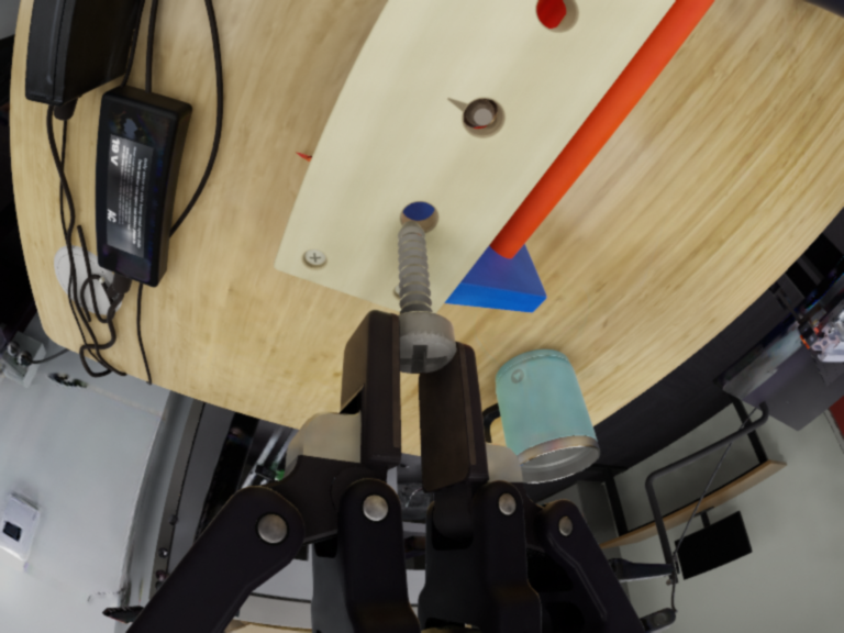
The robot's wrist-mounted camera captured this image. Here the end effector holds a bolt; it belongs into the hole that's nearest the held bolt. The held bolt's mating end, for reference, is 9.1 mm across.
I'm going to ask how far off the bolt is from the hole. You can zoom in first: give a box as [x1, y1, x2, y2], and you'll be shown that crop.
[330, 180, 460, 310]
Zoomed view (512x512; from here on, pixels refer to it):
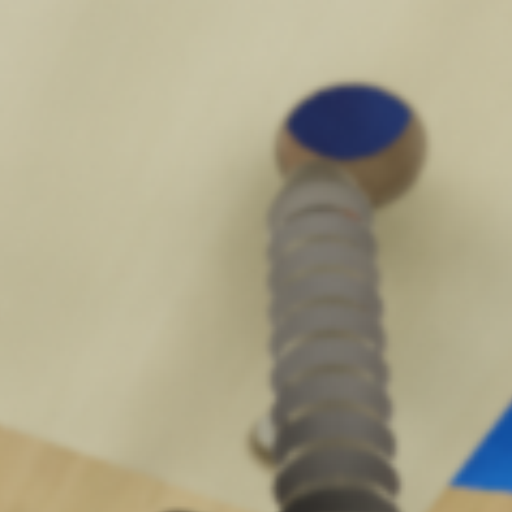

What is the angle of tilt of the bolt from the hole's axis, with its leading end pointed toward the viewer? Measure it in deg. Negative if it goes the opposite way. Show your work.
If it were straight, the bolt would be seen about 32° from end-on
It's seen about 42° from end-on
Its back end leans 42 - 32 = 10° away from the viewer, so its leading end points toward the viewer
Answer: 10

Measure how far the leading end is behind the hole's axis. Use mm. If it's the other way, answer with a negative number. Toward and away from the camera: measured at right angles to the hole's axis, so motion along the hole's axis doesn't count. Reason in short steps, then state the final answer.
Leading end at [318, 184], hole at [351, 150]
Gap along the axis ≈ 2.8 mm
Pushed straight in, it lands at [317, 167]
Its miss has a component of 15.1 px away from the viewer
Scale that way ≈ 9.85 px/mm
Offset = 15.1 / 9.85 = 1.5 mm
Answer: 1.5

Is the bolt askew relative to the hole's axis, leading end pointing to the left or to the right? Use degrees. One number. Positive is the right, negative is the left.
0

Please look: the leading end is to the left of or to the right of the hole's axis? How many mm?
3.1 mm left

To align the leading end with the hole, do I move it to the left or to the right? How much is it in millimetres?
3.1 mm right

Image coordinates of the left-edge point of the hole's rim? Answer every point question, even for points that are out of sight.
[280, 155]
